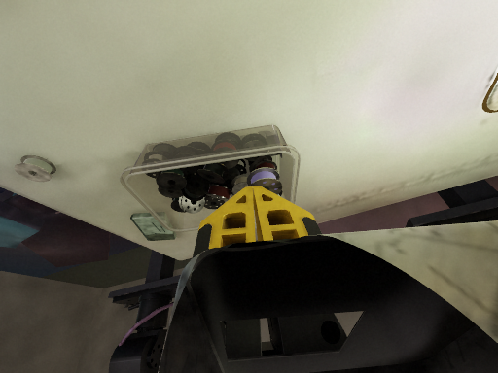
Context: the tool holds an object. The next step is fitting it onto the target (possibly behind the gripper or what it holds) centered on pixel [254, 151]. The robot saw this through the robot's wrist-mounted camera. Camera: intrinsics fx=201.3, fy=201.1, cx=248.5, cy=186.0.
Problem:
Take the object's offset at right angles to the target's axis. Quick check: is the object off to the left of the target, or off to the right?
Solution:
It's off to the right.

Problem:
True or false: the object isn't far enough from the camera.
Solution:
True

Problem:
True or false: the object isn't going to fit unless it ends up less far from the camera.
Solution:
False

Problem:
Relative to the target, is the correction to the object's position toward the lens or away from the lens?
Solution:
Away from the lens
